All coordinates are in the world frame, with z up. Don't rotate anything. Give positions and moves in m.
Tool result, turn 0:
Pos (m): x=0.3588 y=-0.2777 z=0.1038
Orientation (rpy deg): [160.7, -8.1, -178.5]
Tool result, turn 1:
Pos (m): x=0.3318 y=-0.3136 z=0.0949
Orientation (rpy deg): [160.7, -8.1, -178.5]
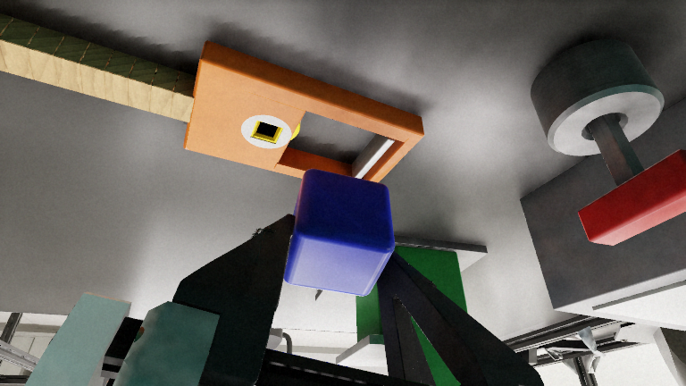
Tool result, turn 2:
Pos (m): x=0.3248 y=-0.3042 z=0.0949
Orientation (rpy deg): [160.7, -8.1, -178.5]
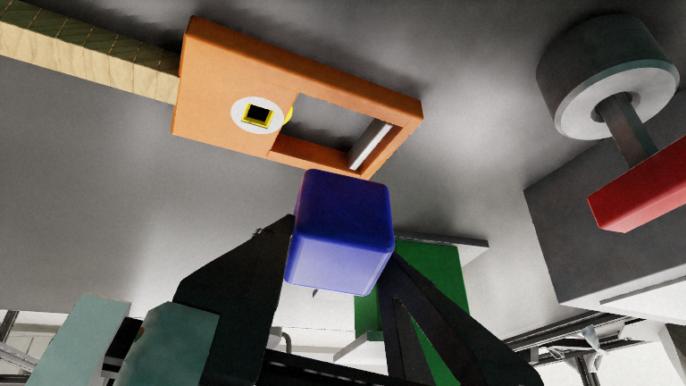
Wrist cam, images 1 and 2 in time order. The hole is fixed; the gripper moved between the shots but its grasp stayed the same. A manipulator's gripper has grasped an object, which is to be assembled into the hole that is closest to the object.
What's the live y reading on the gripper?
-0.3042 m
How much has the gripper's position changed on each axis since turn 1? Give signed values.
x=-0.0070 y=0.0094 z=0.0000
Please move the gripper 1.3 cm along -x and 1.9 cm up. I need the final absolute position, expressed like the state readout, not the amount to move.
x=0.3118 y=-0.3042 z=0.1139
